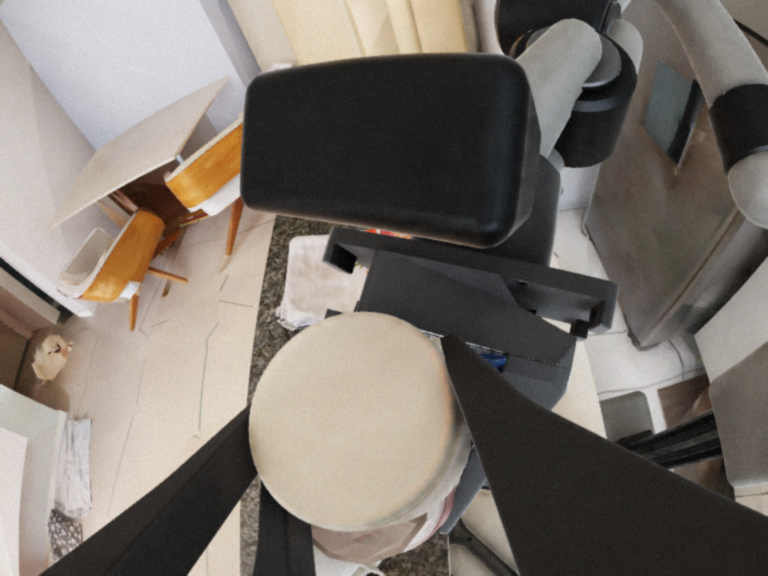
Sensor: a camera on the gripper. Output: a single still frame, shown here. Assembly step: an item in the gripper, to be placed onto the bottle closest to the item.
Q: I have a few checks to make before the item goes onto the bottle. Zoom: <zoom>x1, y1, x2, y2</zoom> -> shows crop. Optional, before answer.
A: <zoom>240, 166, 650, 576</zoom>
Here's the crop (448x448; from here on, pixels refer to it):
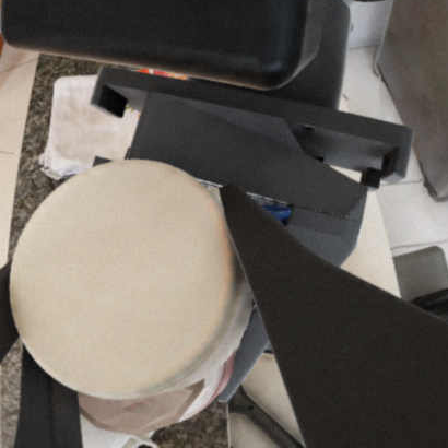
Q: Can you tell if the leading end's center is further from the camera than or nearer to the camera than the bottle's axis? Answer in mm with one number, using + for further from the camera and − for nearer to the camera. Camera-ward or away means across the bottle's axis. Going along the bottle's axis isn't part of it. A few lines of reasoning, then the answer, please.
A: Leading end at [154, 295], bottle at [125, 359]
Gap along the axis ≈ 4.3 mm
Pushed straight on, it lands at [159, 297]
Its miss has a component of 17.8 px nearer to the camera
Scale that way ≈ 4.6 px/mm
Offset = 17.8 / 4.6 = 3.9 mm
Final answer: -3.9
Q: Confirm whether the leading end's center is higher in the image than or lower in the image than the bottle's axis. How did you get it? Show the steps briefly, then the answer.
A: Leading end at [154, 295], bottle at [125, 359]
Gap along the axis ≈ 4.3 mm
Pushed straight on, it lands at [159, 297]
Its miss has a component of 67.2 px toward the top of the picture
Scale that way ≈ 4.6 px/mm
Offset = 67.2 / 4.6 = 14.6 mm
Final answer: Higher
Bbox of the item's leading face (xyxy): [68, 205, 253, 391]
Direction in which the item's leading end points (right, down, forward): [0.31, 0.53, 0.79]
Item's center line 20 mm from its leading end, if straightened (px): [121, 275]
